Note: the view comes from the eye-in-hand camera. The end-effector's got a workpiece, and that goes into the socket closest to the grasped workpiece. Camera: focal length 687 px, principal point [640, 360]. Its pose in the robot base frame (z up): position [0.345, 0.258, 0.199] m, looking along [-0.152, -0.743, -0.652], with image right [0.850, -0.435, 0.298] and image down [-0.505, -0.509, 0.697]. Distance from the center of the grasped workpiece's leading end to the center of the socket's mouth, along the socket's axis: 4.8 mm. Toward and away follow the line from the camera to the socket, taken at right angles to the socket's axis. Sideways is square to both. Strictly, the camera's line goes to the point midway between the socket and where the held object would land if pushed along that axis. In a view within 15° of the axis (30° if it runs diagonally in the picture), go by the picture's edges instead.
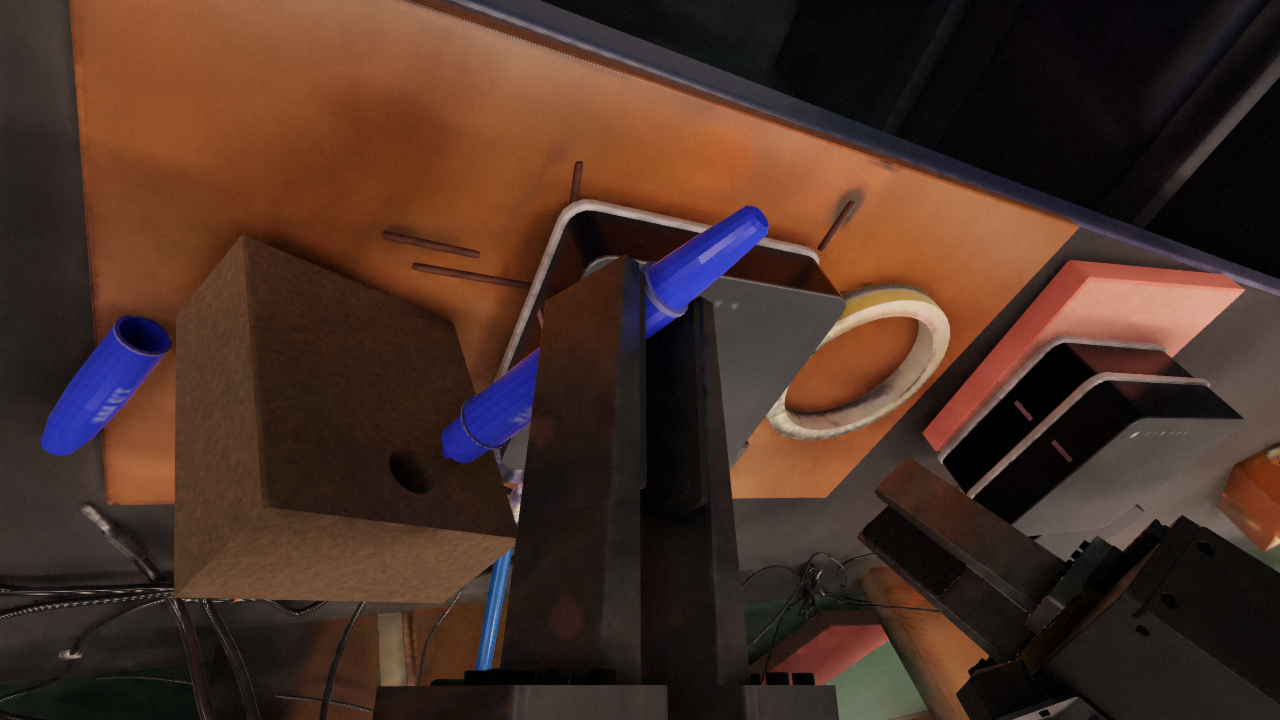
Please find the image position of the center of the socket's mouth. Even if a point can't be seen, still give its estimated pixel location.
[412, 470]
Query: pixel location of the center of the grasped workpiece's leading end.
[445, 454]
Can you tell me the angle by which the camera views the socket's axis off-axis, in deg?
51.8°
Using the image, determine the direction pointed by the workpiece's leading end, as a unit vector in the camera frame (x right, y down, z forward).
[-0.69, 0.47, 0.55]
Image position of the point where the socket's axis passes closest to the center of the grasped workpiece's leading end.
[423, 460]
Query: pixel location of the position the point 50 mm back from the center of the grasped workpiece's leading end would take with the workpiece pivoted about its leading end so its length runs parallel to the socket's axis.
[571, 341]
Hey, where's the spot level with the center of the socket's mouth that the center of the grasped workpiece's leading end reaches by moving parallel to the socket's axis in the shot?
[434, 464]
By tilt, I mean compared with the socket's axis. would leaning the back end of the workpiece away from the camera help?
yes
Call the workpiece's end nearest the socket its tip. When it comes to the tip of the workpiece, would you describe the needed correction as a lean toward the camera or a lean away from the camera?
Toward
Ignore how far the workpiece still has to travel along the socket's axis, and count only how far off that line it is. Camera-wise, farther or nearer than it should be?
Farther
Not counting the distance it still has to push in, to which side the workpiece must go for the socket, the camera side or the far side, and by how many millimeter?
To the camera side, 8.4 mm.
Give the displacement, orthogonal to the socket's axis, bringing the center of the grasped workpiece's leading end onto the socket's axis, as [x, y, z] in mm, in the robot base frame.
[-1.7, 7.2, 4.6]
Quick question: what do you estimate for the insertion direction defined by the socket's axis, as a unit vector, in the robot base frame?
[-0.97, -0.23, 0.00]
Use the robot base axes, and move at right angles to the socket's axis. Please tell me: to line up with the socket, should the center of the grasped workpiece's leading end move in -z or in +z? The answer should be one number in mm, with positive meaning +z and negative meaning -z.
4.6
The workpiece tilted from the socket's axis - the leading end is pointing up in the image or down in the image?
up
